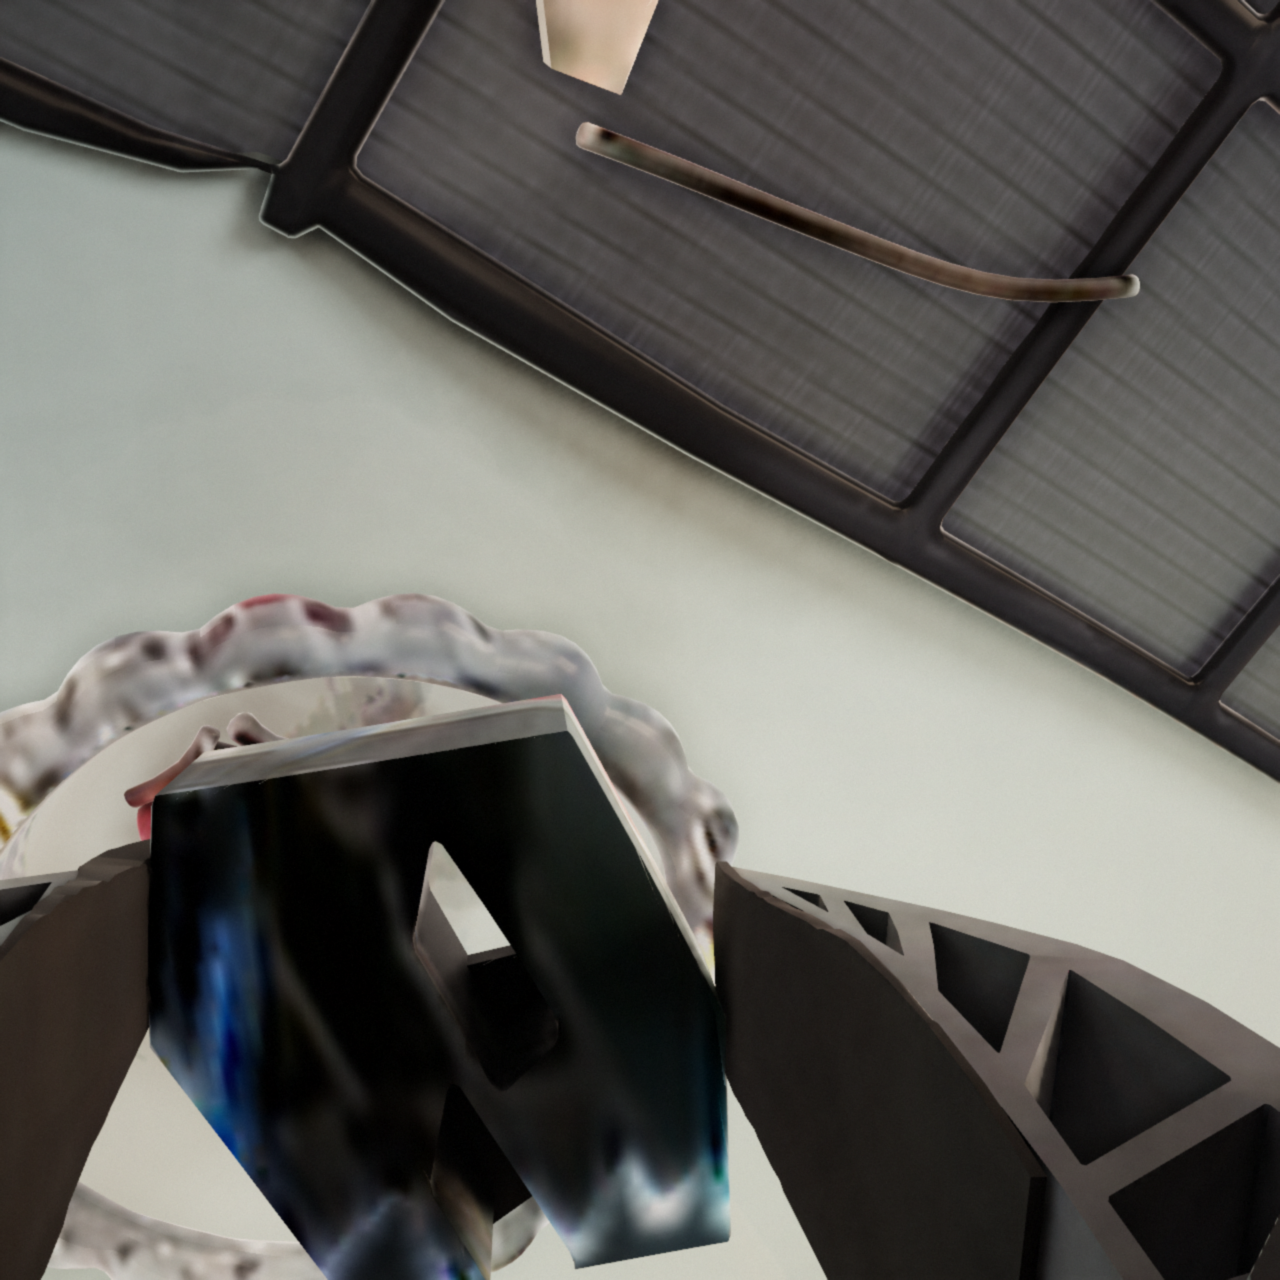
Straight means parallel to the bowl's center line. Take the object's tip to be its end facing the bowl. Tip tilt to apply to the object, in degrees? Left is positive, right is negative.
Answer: +5°
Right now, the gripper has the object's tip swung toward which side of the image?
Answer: Right
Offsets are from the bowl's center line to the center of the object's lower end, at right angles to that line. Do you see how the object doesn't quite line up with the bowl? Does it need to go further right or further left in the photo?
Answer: It needs to go further left.
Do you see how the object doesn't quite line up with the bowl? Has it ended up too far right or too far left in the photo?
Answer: It's ended up too far right.
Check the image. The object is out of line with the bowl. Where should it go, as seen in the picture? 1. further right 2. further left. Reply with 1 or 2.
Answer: 2
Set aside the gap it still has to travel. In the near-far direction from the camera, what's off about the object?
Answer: It's too near the camera.
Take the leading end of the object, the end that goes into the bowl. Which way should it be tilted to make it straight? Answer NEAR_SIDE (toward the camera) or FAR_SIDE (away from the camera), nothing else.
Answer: NEAR_SIDE
